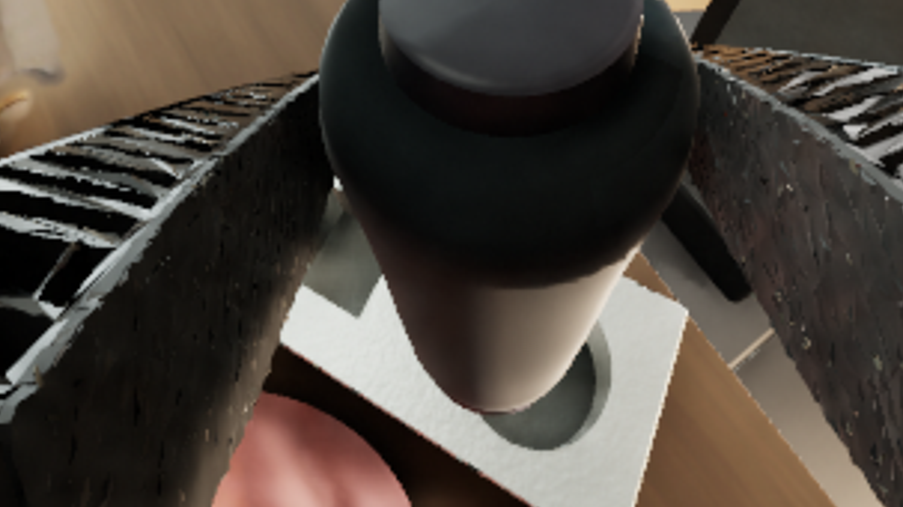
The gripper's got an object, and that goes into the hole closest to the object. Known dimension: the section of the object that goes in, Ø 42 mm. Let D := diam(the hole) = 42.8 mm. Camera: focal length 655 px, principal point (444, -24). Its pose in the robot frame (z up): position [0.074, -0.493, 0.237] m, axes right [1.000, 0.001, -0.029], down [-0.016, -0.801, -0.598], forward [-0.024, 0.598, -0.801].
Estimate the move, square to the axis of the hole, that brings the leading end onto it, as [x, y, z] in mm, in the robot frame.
[13.5, -3.2, 0.0]

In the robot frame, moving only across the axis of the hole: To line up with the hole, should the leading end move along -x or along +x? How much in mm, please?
13.5 mm +x

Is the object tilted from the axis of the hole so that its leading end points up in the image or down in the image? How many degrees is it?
7 degrees down

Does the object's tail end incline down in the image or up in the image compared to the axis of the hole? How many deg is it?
7 degrees up

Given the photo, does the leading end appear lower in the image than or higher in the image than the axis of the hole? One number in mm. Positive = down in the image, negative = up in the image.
-3.2

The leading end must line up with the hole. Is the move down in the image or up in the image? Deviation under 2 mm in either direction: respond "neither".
down

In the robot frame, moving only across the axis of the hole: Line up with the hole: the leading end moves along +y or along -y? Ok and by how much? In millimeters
3.2 mm -y

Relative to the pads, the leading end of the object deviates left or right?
left
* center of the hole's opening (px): (536, 358)
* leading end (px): (491, 332)
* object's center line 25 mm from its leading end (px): (492, 300)
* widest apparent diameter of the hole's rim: 174 px
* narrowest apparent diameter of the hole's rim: 148 px
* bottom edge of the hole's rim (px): (542, 450)
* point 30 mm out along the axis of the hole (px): (546, 343)
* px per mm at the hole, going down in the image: 4.0

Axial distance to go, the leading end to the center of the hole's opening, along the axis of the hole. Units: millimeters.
Unclear when looking along the axis: probably 16 to 39 mm. A look from the side would help.
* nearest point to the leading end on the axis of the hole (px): (544, 345)
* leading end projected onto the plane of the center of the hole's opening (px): (488, 346)
